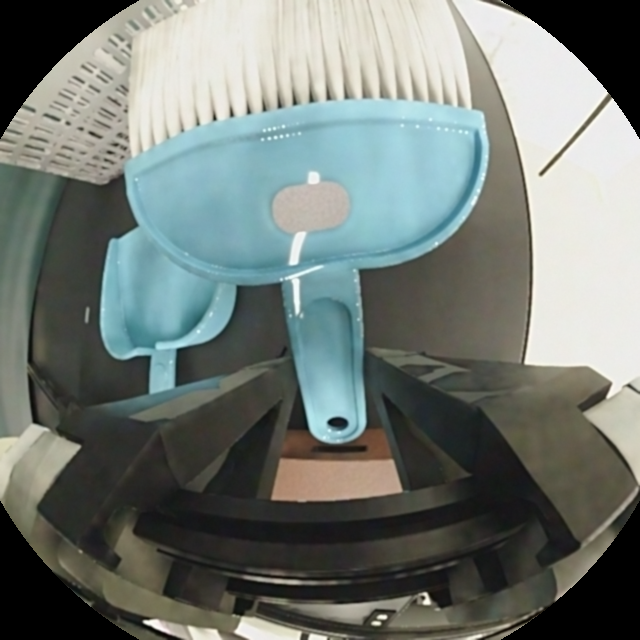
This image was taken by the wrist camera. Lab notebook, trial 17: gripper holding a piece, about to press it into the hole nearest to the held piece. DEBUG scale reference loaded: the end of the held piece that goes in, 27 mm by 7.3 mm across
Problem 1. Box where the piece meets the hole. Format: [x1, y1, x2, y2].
[220, 260, 450, 490]
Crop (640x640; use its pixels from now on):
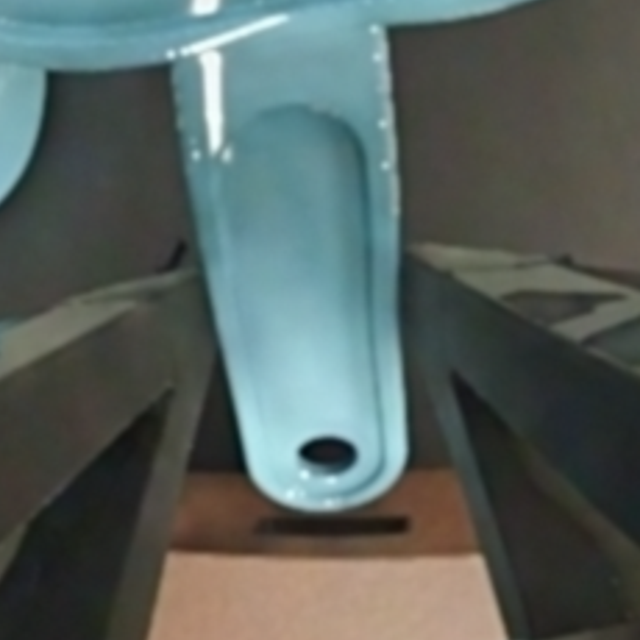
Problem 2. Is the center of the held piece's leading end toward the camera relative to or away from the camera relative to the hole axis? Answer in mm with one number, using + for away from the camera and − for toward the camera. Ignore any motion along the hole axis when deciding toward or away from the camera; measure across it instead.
-1.7
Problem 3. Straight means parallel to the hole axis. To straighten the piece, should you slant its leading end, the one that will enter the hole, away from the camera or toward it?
toward
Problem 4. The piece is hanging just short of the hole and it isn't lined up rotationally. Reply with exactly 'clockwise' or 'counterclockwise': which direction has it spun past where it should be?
counterclockwise
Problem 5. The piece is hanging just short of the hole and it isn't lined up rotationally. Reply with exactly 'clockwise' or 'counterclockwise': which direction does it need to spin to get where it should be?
clockwise
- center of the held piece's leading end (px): (329, 497)
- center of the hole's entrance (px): (332, 526)
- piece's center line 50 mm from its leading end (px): (308, 278)
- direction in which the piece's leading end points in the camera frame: [0.10, 0.90, 0.43]
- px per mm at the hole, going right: 5.3
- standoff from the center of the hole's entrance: 7.0 mm
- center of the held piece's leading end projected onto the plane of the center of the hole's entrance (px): (332, 530)
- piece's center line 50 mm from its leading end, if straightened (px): (310, 228)
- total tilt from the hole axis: 29°
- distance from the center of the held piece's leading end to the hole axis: 1.7 mm
